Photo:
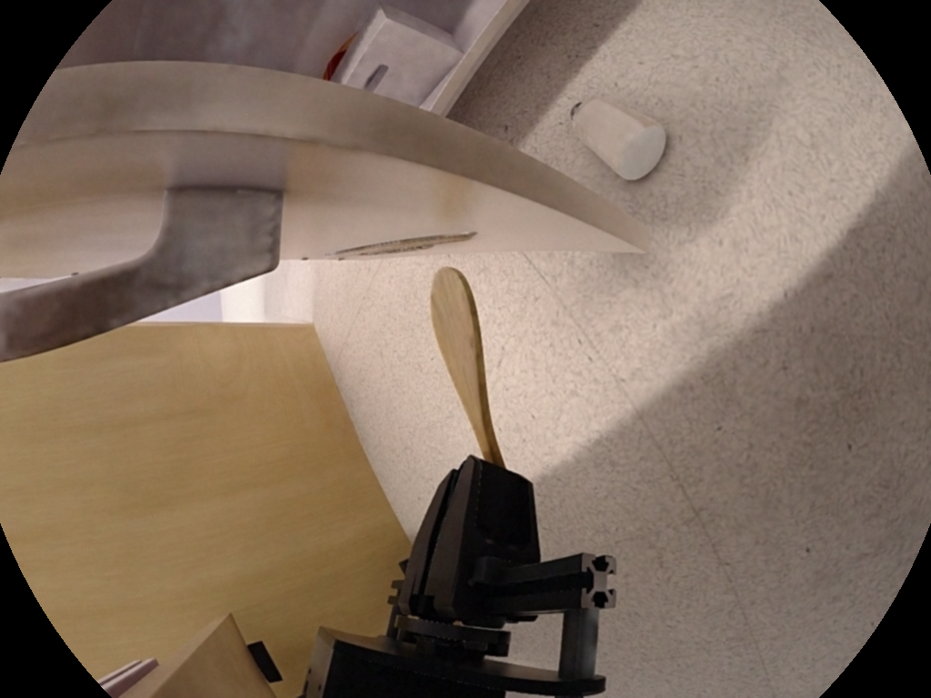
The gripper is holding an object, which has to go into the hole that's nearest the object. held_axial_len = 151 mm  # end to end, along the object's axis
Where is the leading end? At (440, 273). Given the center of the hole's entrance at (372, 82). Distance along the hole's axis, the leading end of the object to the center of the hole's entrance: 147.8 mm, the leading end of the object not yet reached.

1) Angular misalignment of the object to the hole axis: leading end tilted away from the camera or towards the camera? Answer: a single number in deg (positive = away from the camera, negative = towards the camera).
21
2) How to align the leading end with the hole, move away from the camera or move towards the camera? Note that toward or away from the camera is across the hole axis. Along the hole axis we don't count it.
towards
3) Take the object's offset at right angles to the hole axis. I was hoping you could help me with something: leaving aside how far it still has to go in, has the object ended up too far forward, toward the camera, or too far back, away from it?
back
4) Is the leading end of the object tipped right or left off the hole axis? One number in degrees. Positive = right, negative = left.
1
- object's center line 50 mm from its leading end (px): (466, 360)
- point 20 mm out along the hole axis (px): (376, 97)
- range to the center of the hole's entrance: 25.5 cm
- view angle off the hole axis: 33°
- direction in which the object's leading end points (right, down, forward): [-0.25, -0.82, 0.51]
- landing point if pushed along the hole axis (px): (384, 96)
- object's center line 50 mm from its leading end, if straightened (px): (471, 371)
